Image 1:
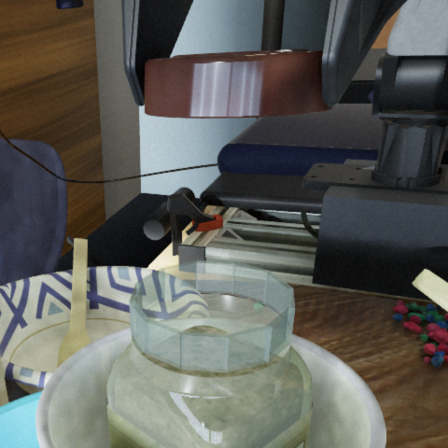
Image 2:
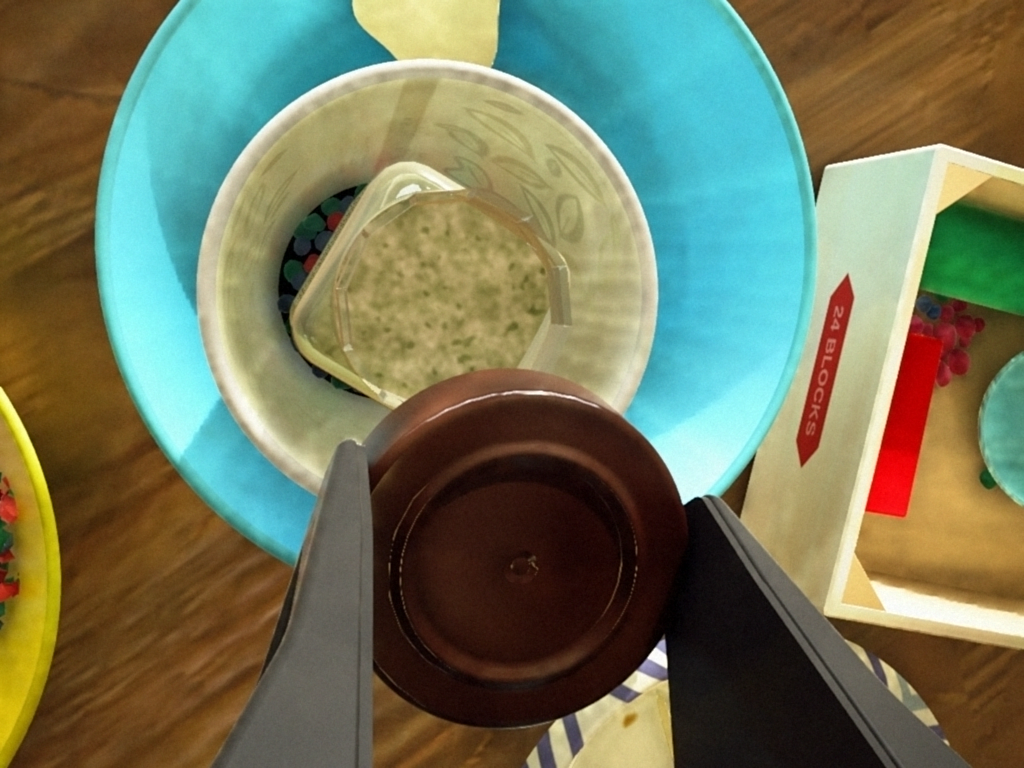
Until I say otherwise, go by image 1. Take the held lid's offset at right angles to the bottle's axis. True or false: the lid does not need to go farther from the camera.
True

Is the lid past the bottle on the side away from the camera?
Yes

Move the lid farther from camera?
No

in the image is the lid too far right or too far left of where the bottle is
too far right

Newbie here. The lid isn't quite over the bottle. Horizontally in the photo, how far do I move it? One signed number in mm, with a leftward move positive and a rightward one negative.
+4.0 mm

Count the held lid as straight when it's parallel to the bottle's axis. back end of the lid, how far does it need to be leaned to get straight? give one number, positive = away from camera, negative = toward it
-7.5°

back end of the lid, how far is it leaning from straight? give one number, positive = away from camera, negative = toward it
+7.5°
